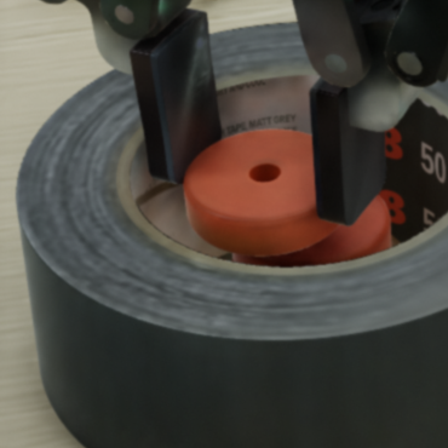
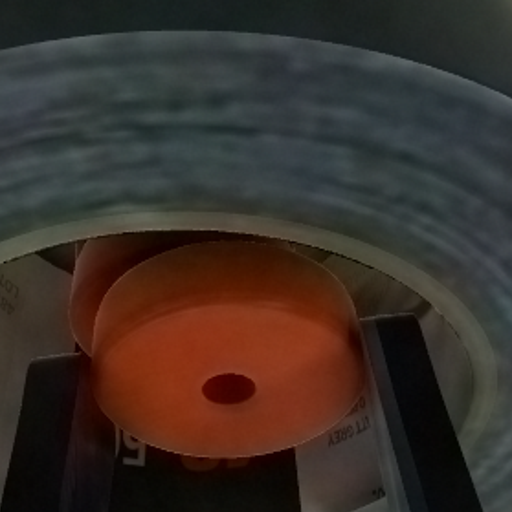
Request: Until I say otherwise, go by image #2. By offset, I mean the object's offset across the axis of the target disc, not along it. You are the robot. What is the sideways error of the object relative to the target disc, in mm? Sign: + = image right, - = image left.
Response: +6 mm

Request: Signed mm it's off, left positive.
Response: -6 mm

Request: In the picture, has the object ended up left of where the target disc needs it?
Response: No

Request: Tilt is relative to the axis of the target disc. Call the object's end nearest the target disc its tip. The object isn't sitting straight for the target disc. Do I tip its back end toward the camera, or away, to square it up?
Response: Away

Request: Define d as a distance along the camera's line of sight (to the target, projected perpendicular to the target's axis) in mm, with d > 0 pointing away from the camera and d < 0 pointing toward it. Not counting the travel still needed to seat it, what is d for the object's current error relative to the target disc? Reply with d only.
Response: -8
